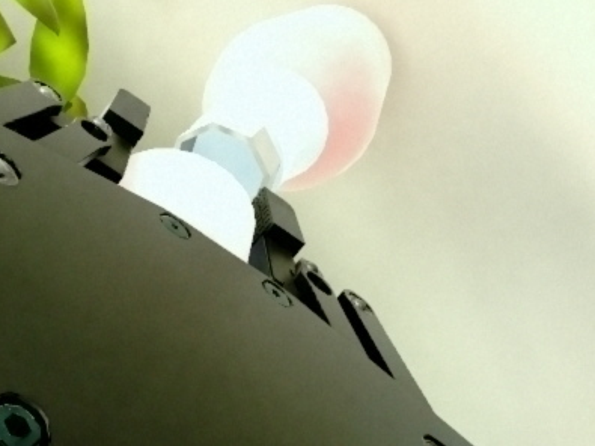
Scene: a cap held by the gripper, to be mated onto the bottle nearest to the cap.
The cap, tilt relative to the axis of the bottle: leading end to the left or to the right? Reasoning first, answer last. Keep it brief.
Leading end at x=177, y=212
10 mm back along its center line: x=163, y=249
If it were straight, that would be at x=157, y=231
The difference has a component of 4.4 px to the right
At about 5.28 px/mm, that's 4.4 / 5.28 = 0.8 mm
Its back end leans asin(0.8 / 10) = 5° that way, so its leading end points to the left
So: left

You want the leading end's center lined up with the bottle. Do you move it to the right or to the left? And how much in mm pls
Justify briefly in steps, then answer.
Leading end at x=177, y=212, bottle at x=216, y=175
Gap along the axis ≈ 25.3 mm
Pushed straight on, it lands at x=216, y=175
Its miss has a component of 0.5 px to the left
Scale that way ≈ 4.24 px/mm
Offset = 0.5 / 4.24 = 0.1 mm
So: 0.1 mm right

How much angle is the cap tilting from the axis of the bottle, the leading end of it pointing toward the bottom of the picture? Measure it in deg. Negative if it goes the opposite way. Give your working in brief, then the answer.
Leading end at x=177, y=212
10 mm back along its center line: x=163, y=249
If it were straight, that would be at x=157, y=231
The difference has a component of 18.4 px toward the bottom of the picture
At about 5.29 px/mm, that's 18.4 / 5.29 = 3.5 mm
Its back end leans asin(3.5 / 10) = 20° that way, so its leading end points toward the top of the picture
So: -20

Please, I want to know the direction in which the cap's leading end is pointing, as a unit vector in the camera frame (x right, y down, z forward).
[0.24, -0.51, 0.83]

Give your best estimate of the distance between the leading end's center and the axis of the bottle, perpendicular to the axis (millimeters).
0.1
